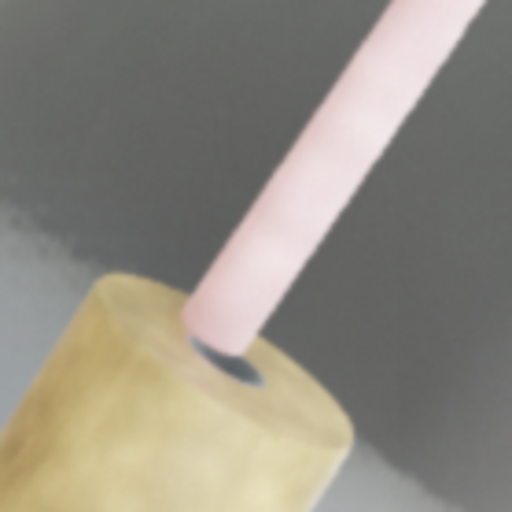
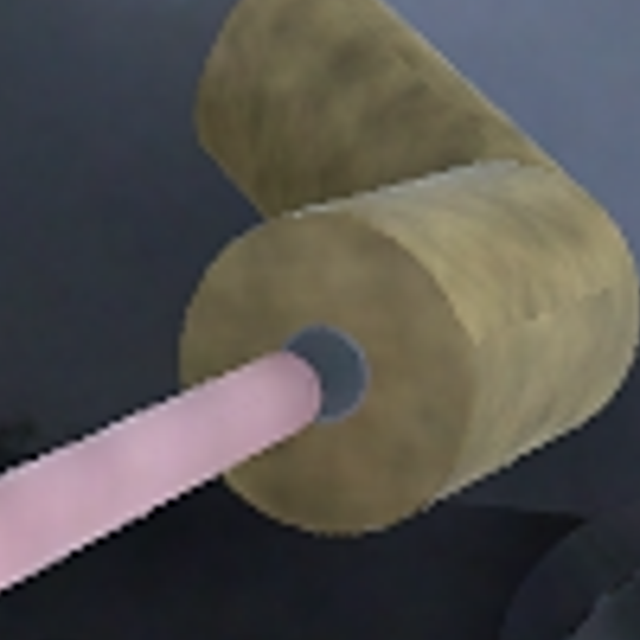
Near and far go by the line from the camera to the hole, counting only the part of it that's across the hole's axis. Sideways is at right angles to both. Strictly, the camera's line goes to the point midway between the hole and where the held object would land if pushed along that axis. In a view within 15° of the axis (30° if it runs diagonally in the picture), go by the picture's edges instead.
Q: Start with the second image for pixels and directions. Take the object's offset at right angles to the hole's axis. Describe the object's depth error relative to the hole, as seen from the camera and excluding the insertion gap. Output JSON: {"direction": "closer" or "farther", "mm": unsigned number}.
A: {"direction": "farther", "mm": 3.2}
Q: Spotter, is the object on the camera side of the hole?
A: No
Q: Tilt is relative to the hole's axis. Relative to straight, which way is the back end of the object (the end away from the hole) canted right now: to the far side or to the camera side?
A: Camera side
